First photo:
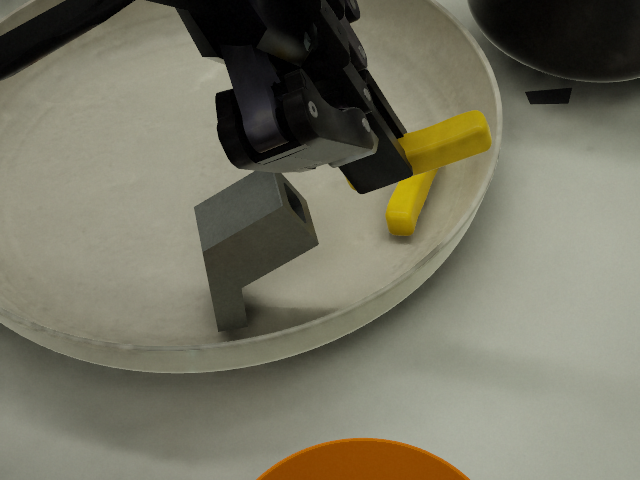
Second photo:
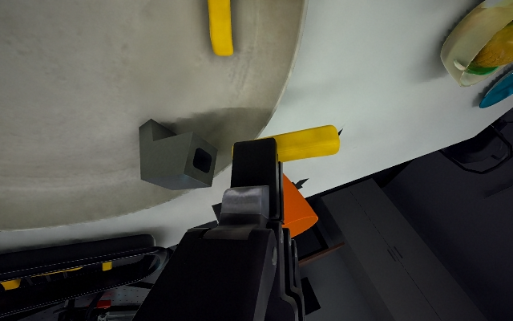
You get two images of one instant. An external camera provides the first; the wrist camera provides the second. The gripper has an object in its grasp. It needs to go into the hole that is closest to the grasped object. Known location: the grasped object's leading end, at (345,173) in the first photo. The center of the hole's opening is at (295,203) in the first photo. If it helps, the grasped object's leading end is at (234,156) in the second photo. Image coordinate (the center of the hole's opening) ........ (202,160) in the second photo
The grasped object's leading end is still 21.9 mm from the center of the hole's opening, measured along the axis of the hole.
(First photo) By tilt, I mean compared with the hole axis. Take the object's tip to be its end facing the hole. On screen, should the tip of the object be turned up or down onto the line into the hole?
down

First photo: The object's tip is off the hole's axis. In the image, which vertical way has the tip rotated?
Up

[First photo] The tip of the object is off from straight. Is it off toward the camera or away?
away

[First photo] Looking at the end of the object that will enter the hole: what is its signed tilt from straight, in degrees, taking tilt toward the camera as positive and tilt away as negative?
-3°

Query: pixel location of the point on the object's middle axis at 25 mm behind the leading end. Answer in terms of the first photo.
(410,153)

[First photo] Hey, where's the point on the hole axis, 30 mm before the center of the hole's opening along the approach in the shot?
(364,162)

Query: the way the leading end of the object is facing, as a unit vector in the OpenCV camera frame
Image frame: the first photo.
[-0.92, 0.28, 0.28]

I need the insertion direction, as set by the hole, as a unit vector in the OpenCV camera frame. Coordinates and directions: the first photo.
[-0.85, 0.48, 0.24]

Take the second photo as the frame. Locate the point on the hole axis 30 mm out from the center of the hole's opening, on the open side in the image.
(246,153)

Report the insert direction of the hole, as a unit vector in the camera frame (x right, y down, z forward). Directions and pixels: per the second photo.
[-0.89, 0.13, 0.44]

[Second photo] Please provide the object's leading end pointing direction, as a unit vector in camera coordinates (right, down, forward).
[-0.96, 0.15, 0.24]

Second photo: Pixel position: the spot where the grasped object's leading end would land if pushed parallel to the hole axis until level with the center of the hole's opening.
(203,161)

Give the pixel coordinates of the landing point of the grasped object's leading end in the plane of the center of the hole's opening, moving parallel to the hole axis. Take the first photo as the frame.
(294,203)
